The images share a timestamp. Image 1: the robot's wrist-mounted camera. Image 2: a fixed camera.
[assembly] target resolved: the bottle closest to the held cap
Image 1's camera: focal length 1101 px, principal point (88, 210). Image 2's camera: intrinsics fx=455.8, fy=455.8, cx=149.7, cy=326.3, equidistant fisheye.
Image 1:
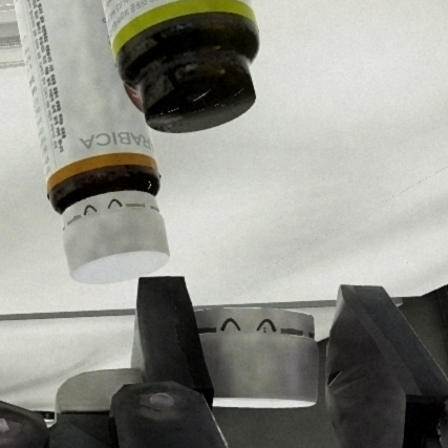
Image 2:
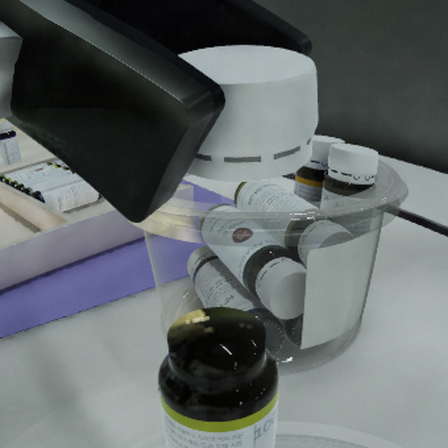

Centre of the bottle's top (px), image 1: (200, 109)
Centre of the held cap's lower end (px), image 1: (246, 316)
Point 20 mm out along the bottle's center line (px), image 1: (227, 224)
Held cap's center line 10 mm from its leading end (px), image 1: (246, 380)
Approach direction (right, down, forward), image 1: [-0.18, -0.93, 0.33]
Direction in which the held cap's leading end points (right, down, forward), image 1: [0.03, -0.97, 0.22]
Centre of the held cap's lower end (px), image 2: (241, 149)
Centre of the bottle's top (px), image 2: (216, 332)
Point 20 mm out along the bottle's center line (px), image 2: (209, 230)
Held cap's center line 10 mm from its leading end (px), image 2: (237, 84)
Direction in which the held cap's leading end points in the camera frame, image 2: [0.15, 0.68, 0.72]
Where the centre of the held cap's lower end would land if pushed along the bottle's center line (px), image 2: (247, 338)
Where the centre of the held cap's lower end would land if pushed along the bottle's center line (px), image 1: (201, 123)
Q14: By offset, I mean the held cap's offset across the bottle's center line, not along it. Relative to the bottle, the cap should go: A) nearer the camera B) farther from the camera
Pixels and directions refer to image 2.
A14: B
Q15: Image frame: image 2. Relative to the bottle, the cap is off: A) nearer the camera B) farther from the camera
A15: A
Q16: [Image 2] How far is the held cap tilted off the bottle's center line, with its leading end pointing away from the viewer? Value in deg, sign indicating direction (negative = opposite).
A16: 13
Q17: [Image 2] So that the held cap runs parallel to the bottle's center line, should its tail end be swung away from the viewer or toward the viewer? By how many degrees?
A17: 13 deg away
